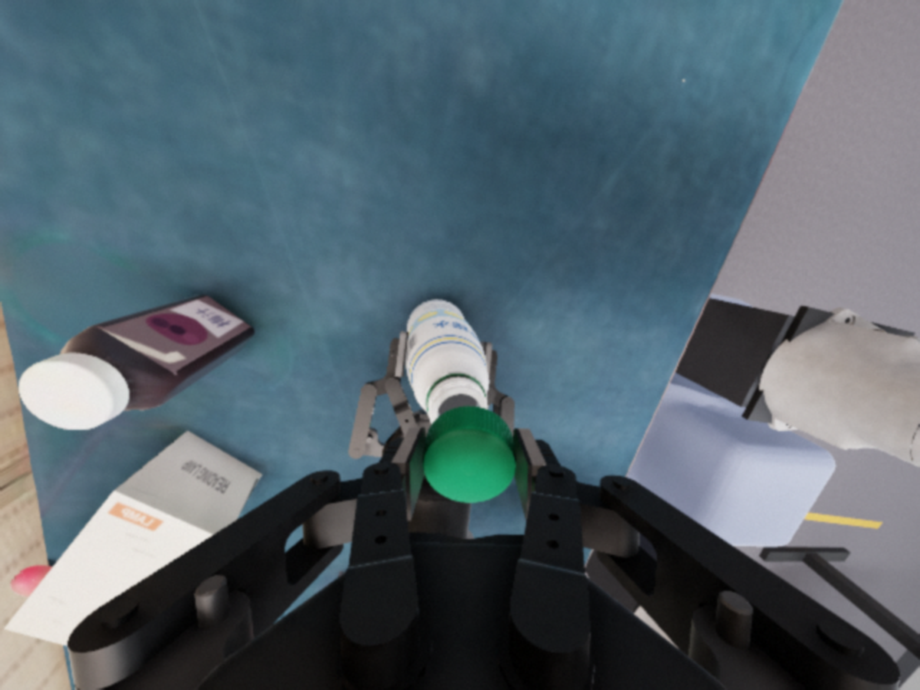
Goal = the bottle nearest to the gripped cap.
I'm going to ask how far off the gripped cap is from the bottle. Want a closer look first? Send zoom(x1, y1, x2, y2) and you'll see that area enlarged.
zoom(390, 340, 570, 520)
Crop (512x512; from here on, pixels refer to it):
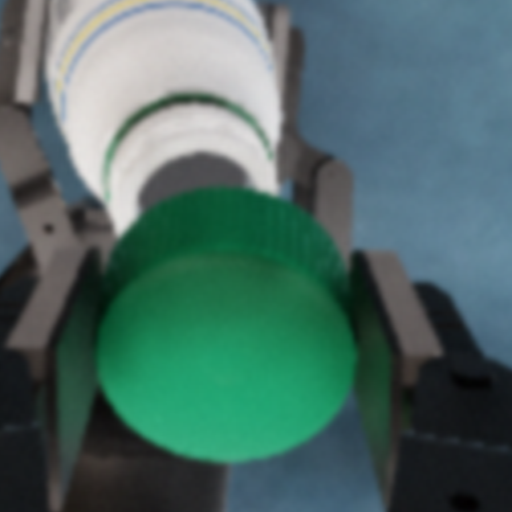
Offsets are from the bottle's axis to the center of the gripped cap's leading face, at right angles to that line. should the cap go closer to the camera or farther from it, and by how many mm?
farther from the camera, 4 mm
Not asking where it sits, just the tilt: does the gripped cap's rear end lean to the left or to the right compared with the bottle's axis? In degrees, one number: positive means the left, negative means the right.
+10
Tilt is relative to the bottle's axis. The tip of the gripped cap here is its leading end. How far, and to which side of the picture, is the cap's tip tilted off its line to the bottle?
10° to the right
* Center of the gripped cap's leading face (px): (225, 292)
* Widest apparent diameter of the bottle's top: 166 px
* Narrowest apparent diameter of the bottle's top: 143 px
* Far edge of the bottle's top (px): (216, 277)
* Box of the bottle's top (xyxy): [115, 134, 278, 281]
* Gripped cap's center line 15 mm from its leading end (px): (225, 354)
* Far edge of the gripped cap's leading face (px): (251, 389)
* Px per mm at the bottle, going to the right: 4.9
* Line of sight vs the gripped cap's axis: 37°
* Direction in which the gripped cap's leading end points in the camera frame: [0.03, -0.35, 0.94]
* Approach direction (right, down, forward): [-0.14, -0.32, 0.94]
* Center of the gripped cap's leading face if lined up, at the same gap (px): (225, 312)
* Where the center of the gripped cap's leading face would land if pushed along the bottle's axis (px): (198, 192)
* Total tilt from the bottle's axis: 10°
